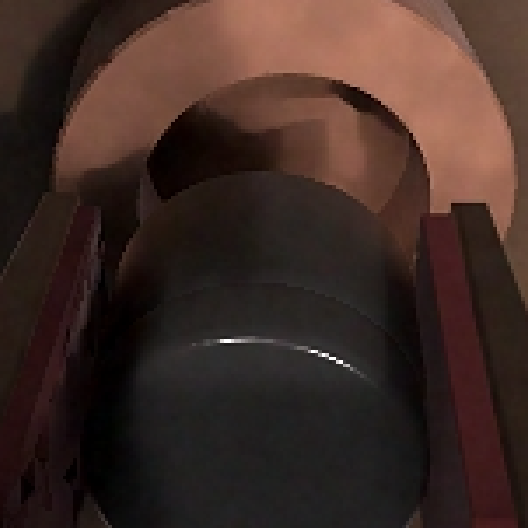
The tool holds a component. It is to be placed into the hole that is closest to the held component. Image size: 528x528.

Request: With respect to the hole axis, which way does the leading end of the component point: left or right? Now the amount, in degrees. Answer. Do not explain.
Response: right, 4°
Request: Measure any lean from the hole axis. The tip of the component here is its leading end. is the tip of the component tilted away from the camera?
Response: yes
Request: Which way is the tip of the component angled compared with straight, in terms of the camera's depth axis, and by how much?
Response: Away from the camera, 2°
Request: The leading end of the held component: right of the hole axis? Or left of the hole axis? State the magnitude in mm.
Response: left, 3.3 mm
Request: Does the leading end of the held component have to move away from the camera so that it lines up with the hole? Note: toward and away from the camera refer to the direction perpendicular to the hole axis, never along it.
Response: no
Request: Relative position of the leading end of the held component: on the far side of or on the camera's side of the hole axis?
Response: far side
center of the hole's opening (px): (285, 209)
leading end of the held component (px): (264, 304)
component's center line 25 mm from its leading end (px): (255, 463)
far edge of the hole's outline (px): (296, 327)
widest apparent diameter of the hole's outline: 293 px
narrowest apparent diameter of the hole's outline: 252 px
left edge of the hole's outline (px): (139, 224)
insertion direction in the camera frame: [-0.05, -0.53, 0.84]
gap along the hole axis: 15.8 mm
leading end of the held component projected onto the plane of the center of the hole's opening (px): (258, 227)
